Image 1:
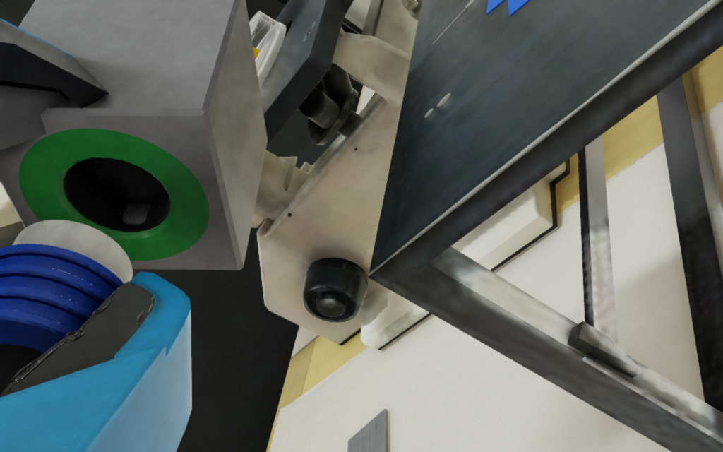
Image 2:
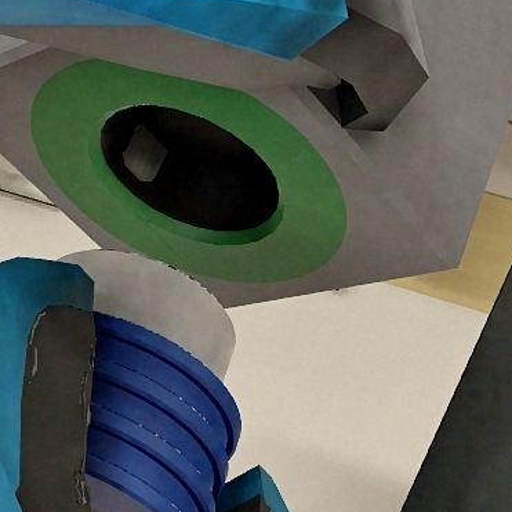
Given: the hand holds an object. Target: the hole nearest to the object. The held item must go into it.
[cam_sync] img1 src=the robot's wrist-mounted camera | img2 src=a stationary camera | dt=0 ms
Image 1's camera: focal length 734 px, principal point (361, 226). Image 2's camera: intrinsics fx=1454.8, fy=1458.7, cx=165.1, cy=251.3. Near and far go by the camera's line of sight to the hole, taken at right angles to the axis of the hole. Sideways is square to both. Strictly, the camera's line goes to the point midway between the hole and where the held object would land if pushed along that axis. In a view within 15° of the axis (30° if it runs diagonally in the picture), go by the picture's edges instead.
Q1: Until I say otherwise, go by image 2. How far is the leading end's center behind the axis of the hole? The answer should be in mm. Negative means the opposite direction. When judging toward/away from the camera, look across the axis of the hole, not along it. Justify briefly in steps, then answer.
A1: Image 2: leading end at (139, 310), hole at (184, 176)
Image 1: leading end at (74, 260), hole at (115, 200)
Let g be the gap along the axis, d the offset away from image 2's camera, and s the offset to the right in image 2
s ≈ 2.6 mm
In image 2 it looks 22.0 mm out along the axis: 0.84 g + 0.55 d = 22.0
In image 1 it looks -4.6 mm across the axis (right is positive): 0.88 d + 0.48 s = -4.6
Solving: g = 30.5 mm, d = -6.6 mm
Final answer: -6.6
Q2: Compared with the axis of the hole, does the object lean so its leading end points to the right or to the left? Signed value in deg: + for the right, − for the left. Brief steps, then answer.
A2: Leading end at (139, 310)
20 mm back along its center line: (97, 417)
If it were straight, that would be at (89, 418)
The difference has a component of 6.9 px to the right
At about 6.69 px/mm, that's 6.9 / 6.69 = 1.0 mm
Its tail end leans asin(1.0 / 20) = 3° that way, so its leading end points to the left
Final answer: -3
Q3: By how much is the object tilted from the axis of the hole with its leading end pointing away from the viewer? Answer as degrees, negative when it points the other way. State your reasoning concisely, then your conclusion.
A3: If it were straight, the object would be seen about 62° from end-on
It's seen about 58° from end-on
Its tail end leans 62 - 58 = 4° toward the viewer, so its leading end points away from the viewer
Final answer: 4
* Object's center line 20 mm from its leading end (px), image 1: (50, 315)
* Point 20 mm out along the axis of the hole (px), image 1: (98, 248)
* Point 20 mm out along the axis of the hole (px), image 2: (140, 269)
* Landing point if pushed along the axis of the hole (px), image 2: (207, 163)
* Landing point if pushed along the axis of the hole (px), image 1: (104, 183)
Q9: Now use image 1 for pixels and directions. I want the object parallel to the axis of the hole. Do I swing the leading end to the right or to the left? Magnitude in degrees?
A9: 3° left
